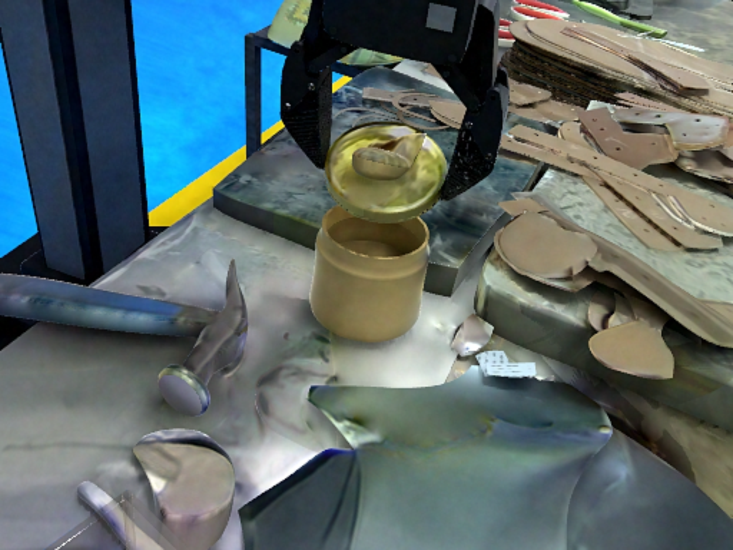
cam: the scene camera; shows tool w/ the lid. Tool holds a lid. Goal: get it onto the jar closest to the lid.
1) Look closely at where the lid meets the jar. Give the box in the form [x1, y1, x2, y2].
[290, 70, 490, 270]
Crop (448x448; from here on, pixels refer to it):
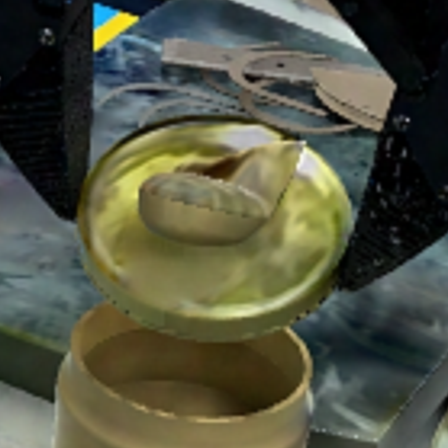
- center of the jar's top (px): (192, 350)
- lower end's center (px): (213, 233)
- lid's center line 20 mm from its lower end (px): (216, 188)
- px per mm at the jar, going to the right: 3.1
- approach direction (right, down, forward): [-0.12, 0.79, 0.60]
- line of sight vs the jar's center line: 57°
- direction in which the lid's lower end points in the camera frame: [-0.03, 0.54, 0.84]
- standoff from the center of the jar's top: 44.0 mm
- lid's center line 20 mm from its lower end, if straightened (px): (222, 175)
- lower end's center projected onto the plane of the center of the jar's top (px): (194, 351)
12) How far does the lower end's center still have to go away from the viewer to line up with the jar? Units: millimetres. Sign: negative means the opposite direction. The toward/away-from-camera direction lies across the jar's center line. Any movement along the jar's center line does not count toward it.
0.2
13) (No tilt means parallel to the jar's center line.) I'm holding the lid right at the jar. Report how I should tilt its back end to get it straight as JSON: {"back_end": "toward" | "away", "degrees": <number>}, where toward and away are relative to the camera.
{"back_end": "away", "degrees": 20}
